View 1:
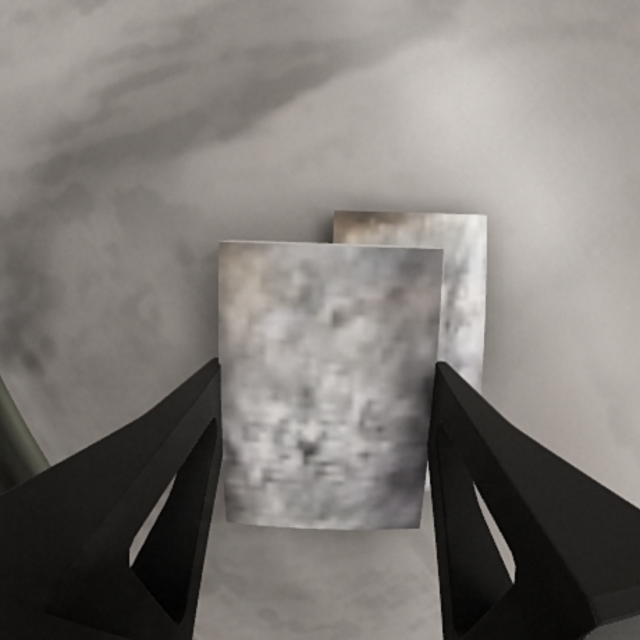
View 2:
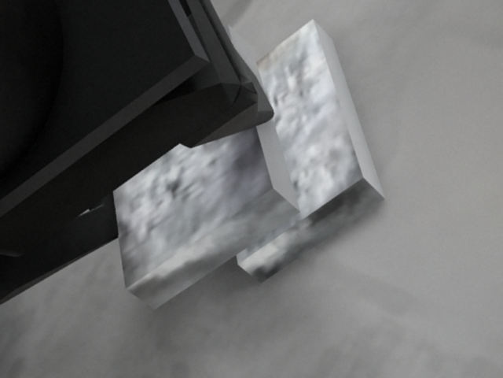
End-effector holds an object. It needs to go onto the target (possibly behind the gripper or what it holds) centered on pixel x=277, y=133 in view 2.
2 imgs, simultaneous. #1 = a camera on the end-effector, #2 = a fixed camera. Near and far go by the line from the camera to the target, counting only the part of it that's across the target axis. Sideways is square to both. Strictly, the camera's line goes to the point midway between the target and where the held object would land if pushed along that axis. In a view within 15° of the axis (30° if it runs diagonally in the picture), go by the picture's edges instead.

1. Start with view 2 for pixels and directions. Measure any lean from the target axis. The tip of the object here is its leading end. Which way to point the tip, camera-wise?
Toward the camera.

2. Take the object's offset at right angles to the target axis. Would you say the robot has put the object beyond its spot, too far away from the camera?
Yes

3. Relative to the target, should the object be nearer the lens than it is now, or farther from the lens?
Nearer

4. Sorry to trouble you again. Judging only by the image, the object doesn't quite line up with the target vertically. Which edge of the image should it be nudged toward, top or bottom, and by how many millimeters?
Top, 22 mm

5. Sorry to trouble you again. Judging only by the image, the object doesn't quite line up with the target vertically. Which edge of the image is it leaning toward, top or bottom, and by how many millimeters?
Bottom, 22 mm
